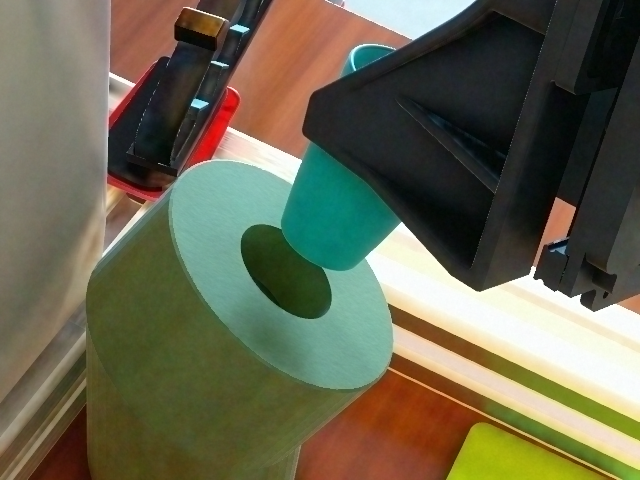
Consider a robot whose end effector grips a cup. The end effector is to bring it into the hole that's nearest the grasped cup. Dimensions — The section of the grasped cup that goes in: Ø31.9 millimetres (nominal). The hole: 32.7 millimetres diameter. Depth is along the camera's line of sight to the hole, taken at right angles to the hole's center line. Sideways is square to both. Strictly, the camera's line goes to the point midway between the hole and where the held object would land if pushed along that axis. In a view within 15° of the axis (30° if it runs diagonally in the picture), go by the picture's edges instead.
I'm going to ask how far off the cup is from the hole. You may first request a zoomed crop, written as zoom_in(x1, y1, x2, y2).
zoom_in(200, 150, 460, 410)
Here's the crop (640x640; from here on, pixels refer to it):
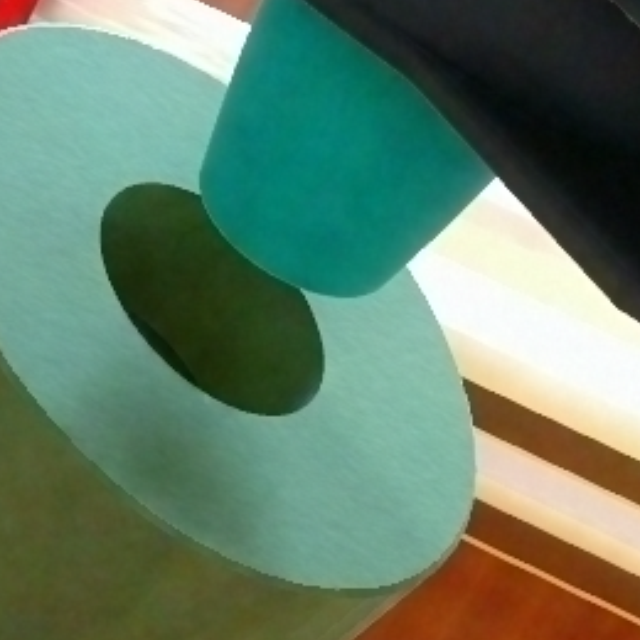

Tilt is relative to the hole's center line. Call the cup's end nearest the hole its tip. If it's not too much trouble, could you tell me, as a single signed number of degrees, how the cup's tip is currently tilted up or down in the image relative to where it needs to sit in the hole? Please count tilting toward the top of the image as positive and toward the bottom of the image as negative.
-12.3°

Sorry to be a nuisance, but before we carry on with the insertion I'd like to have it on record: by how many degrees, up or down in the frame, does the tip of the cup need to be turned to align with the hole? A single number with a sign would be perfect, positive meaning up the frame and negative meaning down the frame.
+12.3°
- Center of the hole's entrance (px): [213, 297]
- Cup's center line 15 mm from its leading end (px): [355, 129]
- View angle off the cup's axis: 60.6°
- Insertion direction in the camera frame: [-0.63, 0.58, 0.52]
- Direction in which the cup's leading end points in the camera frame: [-0.47, 0.73, 0.49]
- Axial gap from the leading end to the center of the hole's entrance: 13.7 mm
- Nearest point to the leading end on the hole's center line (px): [288, 228]
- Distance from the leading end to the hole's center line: 0.6 mm
